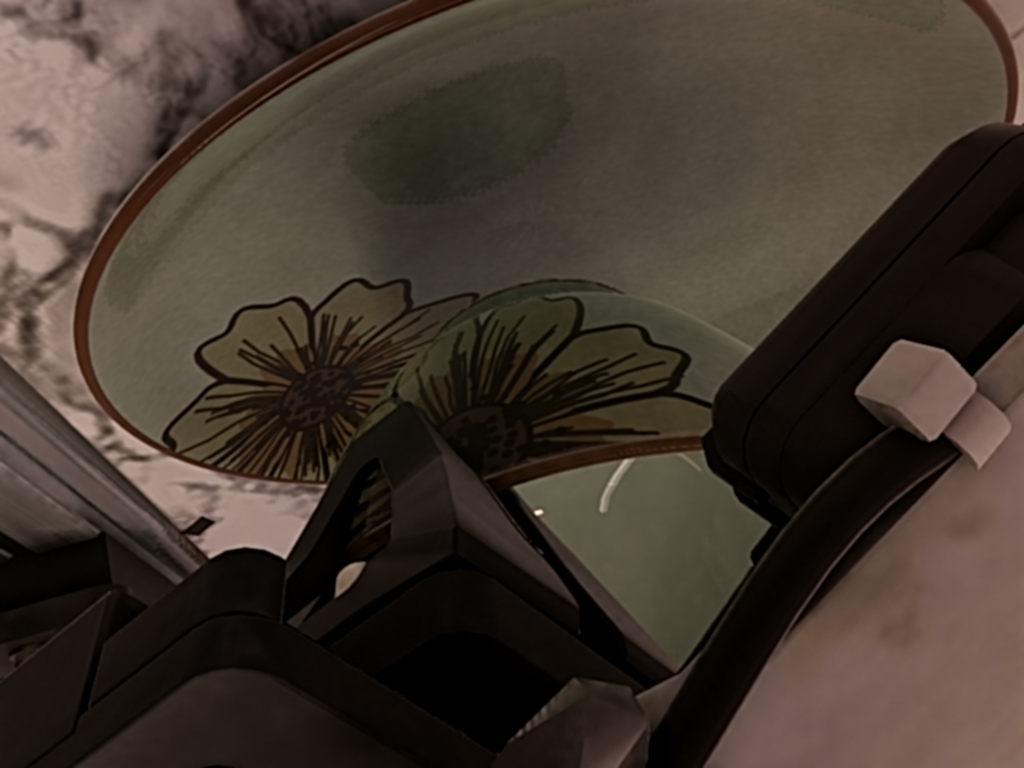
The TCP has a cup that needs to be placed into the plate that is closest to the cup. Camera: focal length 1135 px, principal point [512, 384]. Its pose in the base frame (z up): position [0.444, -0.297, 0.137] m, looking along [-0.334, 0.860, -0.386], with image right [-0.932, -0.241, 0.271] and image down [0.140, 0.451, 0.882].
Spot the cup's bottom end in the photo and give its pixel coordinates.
[536, 350]
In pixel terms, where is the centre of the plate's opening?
[562, 298]
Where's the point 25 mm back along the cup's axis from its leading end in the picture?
[558, 443]
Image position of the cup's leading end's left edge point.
[427, 381]
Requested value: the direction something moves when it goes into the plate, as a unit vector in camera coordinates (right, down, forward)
[-0.27, -0.88, 0.39]
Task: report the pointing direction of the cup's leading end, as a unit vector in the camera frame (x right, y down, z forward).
[-0.18, -0.80, 0.57]
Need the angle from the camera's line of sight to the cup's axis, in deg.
54
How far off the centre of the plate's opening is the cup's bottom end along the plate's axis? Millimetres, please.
5.6 mm
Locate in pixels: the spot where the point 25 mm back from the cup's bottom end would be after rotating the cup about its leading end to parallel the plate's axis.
[568, 451]
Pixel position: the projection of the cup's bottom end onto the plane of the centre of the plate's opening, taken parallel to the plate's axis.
[529, 329]
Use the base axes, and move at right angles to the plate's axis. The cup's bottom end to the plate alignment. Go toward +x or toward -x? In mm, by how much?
4.5 mm -x
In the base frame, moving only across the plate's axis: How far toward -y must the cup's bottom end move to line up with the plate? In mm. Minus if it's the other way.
12.4
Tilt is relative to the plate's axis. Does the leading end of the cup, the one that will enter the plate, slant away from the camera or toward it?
away
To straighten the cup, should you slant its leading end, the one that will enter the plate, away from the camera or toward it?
toward
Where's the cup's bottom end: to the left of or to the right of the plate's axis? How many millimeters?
9.2 mm left
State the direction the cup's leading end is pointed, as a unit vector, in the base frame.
[-0.13, 0.17, -0.98]
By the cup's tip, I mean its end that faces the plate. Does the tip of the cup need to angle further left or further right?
Further left
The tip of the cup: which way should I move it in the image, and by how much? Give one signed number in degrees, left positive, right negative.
3°
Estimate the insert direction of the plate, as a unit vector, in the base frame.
[0.00, 0.00, -1.00]
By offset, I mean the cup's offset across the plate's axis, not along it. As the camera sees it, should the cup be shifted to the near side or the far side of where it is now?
the near side
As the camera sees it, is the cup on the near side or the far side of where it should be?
the far side
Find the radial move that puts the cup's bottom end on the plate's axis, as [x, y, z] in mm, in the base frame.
[-4.5, -12.4, 0.0]
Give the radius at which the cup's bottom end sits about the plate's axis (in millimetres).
13.2
